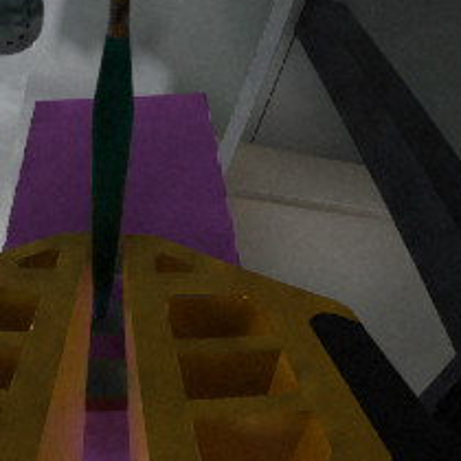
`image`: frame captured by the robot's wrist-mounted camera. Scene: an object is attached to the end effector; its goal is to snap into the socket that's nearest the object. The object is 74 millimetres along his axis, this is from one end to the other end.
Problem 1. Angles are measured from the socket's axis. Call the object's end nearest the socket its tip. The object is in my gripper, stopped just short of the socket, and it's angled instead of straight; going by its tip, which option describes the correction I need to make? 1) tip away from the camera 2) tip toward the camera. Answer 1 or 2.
2

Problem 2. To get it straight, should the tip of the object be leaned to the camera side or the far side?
Lean it 14° to the camera side.

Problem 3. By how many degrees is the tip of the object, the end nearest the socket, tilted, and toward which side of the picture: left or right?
5° to the left

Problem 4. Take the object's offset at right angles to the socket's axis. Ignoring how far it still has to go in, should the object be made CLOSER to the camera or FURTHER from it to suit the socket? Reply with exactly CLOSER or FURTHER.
FURTHER
